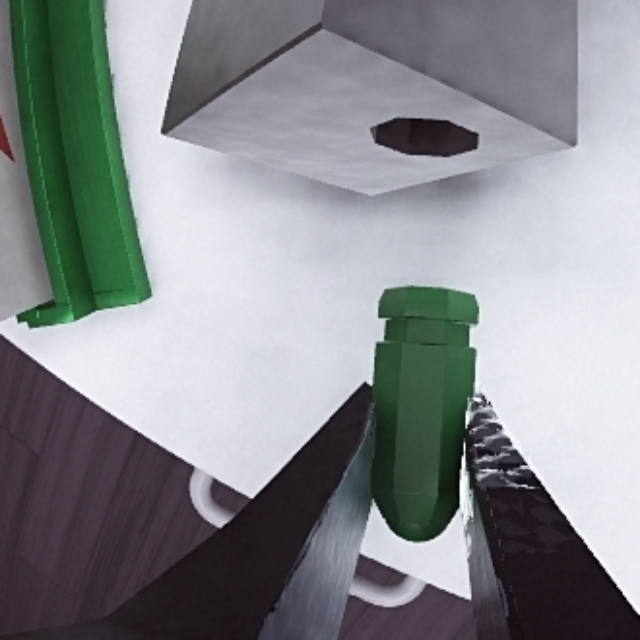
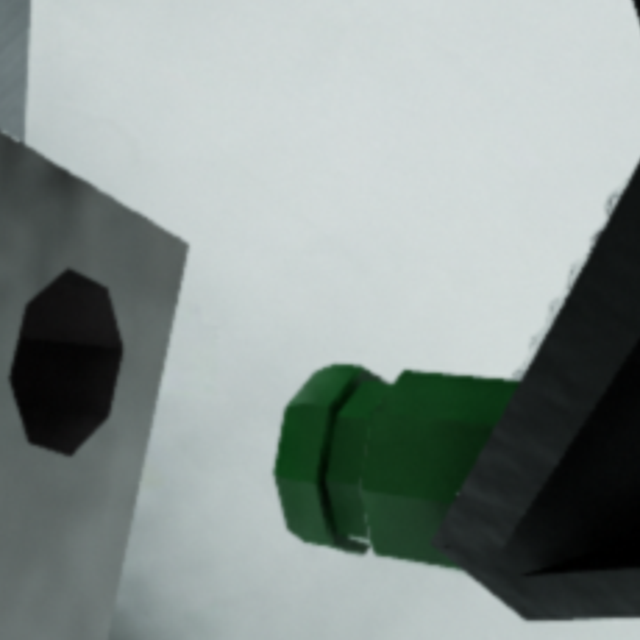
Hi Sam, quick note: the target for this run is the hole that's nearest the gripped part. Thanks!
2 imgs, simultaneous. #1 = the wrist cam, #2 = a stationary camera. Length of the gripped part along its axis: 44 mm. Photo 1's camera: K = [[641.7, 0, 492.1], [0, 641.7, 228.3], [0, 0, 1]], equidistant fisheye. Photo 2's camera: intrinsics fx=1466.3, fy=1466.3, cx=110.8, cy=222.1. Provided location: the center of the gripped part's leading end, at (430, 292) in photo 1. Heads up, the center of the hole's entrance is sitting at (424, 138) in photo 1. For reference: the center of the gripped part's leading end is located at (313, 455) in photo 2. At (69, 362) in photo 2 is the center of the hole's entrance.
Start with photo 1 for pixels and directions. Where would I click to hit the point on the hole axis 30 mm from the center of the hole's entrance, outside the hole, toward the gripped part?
(411, 316)

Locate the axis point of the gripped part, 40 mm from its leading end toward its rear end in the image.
(416, 520)

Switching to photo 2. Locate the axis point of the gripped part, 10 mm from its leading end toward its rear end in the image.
(409, 468)

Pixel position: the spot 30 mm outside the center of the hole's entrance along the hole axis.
(333, 394)

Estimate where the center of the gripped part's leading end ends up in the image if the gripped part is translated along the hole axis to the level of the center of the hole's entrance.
(102, 424)

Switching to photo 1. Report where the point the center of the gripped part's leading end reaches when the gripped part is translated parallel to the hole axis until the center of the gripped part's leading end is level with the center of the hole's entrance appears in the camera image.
(440, 156)

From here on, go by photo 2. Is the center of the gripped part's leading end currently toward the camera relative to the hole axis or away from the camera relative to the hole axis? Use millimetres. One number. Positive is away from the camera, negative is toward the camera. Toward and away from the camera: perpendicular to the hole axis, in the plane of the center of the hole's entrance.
+7.4

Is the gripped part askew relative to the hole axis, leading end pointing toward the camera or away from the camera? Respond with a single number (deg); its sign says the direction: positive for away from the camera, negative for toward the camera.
+1
